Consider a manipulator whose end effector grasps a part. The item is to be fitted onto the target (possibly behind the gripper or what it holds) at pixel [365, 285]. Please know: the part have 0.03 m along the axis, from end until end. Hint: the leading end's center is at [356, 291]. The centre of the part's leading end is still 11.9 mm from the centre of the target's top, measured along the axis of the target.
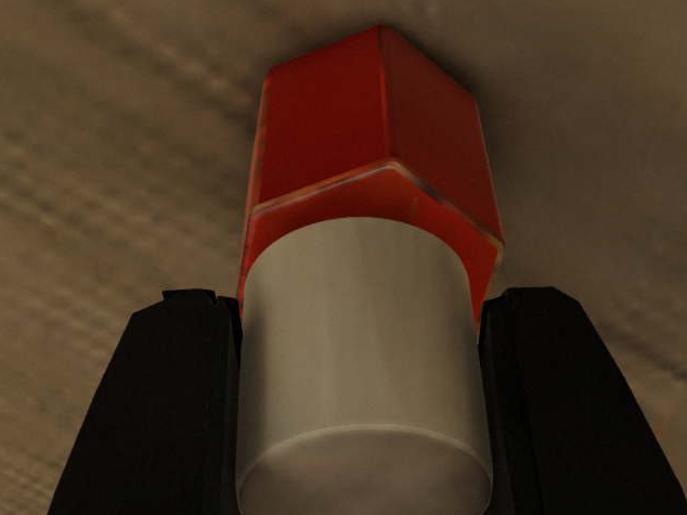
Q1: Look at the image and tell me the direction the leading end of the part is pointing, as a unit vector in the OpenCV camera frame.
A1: [-0.01, -0.73, 0.68]
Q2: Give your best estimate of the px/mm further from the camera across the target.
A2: 5.3
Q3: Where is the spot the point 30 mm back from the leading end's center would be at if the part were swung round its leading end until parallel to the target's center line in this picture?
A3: [360, 472]
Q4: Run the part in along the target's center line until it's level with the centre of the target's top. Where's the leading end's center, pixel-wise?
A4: [355, 236]
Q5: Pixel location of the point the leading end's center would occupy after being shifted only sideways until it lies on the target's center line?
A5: [366, 342]
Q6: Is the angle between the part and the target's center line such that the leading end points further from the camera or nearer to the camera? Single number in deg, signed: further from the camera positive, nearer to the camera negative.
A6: -10
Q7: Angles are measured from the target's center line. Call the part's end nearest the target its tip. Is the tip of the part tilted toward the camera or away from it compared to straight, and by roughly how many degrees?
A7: Toward the camera, 10°
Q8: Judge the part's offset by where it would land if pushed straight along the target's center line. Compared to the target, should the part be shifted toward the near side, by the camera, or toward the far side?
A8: Toward the far side, 9.0 mm.
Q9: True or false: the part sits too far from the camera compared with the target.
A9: False
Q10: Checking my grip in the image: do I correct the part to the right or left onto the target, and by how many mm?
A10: Right, 1.2 mm
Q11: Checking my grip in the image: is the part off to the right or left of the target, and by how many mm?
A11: Left, 1.2 mm
